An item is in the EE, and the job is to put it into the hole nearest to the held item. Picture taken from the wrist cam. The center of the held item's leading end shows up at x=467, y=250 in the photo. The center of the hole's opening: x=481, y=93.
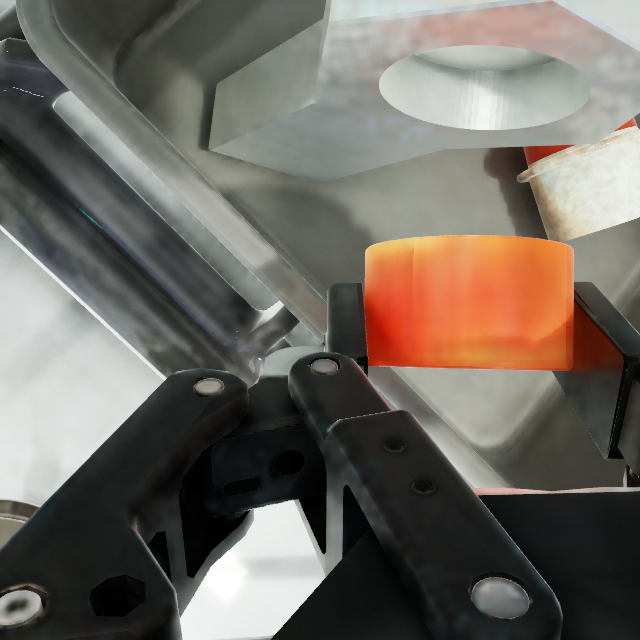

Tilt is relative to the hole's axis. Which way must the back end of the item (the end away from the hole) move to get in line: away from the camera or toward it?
Toward it
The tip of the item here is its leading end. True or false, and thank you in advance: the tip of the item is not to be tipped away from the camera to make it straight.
False
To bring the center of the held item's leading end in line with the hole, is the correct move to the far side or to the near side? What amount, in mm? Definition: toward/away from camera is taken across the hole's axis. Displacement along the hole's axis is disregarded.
near side, 1.8 mm
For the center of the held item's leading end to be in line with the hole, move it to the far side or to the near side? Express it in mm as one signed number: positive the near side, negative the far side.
+1.8
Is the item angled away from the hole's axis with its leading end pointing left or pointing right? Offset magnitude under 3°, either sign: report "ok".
left
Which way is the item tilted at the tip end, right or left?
Left
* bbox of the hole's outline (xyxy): [379, 45, 590, 129]
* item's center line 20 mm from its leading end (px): x=465, y=345
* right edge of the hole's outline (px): x=589, y=97
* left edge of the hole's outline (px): x=379, y=88
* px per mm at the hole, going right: 4.8
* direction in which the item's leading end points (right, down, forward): [0.02, -1.00, 0.05]
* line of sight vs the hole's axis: 67°
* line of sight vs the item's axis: 82°
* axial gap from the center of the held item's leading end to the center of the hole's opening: 33.8 mm
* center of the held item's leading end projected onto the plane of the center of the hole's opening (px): x=482, y=96
